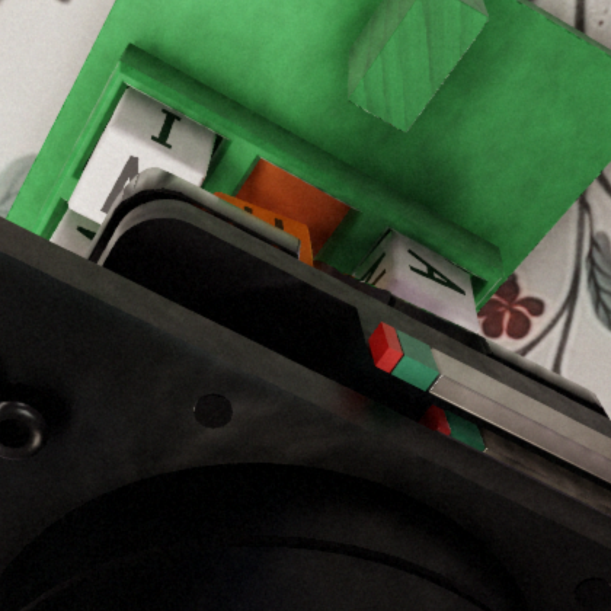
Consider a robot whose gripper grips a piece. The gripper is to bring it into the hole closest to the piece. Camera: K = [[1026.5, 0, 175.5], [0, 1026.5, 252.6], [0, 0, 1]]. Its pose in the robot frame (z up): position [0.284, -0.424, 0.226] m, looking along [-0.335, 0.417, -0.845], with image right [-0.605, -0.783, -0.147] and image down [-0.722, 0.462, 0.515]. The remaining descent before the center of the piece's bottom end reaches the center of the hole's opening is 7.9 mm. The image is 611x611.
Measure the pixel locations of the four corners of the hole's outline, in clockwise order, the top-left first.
(258, 156), (361, 213), (299, 296), (201, 244)

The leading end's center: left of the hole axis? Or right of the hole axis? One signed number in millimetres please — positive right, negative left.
-7

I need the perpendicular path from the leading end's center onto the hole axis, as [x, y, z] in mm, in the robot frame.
[-3.5, -5.8, 0.0]

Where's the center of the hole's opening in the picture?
(279, 229)

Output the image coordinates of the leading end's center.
(242, 249)

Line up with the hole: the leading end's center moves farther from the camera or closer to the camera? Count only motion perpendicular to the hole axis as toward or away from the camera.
Closer

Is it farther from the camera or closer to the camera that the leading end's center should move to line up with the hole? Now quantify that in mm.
Closer, 1 mm

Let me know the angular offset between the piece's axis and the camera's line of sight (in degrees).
26°

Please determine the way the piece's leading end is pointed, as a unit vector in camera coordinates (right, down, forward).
[0.05, -0.44, 0.90]

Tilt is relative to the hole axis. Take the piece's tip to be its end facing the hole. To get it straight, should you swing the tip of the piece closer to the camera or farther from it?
closer

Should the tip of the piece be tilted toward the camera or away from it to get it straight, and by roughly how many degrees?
Toward the camera, 6°

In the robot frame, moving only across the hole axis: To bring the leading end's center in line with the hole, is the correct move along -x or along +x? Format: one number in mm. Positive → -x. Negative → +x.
4

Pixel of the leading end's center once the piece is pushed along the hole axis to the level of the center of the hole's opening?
(245, 229)

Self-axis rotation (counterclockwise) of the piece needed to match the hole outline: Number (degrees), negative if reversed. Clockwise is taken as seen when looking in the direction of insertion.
-7

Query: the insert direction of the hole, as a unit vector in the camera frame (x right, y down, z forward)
[0.15, -0.51, 0.84]

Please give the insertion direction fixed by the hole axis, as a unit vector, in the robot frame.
[0.00, 0.00, -1.00]

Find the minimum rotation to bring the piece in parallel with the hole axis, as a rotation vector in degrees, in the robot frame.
[-8, -1, 0]

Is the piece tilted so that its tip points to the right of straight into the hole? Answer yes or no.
no

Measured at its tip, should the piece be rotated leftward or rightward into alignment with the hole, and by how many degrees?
Rightward, 5°
